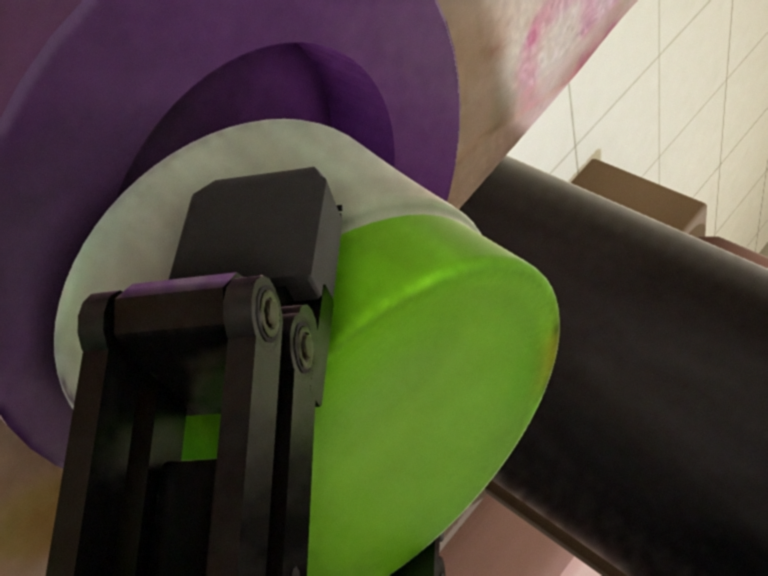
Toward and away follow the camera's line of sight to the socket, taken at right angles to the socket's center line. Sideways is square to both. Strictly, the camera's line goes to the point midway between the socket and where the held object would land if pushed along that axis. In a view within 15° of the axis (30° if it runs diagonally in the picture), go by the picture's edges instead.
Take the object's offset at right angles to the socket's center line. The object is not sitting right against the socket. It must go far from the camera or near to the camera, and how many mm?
Far from the camera, by 5 mm.

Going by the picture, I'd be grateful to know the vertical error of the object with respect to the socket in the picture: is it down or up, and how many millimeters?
Down, 13 mm

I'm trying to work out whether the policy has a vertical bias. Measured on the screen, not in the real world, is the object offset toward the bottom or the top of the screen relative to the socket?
Bottom

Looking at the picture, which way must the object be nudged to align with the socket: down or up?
Up

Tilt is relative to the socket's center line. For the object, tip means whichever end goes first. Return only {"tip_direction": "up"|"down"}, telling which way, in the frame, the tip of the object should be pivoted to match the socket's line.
{"tip_direction": "down"}

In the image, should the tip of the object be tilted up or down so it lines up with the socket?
down

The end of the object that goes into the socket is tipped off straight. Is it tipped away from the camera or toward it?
away

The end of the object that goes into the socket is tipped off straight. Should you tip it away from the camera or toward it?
toward

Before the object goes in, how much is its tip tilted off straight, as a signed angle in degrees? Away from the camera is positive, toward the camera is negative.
+2°
